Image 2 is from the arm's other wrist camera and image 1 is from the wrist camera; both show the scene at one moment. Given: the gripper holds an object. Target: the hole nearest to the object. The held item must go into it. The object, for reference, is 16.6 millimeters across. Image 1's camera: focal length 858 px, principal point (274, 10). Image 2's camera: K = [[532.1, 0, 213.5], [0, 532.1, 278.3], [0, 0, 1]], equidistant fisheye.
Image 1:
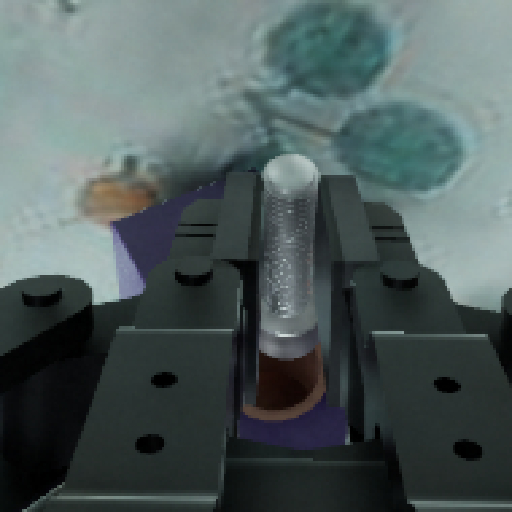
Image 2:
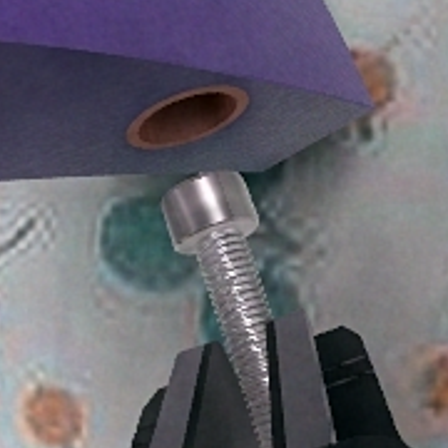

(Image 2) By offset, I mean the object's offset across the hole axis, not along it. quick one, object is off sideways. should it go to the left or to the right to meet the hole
to the right
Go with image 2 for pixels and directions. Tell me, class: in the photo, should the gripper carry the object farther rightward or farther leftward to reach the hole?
It should carry it farther rightward.
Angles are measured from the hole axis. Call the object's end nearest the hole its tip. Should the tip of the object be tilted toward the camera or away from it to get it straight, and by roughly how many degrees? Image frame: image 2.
Toward the camera, 6.5°
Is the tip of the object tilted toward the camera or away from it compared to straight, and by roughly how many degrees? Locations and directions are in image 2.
Away from the camera, 6.5°
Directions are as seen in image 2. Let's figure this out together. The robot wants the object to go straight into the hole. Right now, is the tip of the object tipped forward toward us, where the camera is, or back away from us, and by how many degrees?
Back away from us, 6.5 degrees.
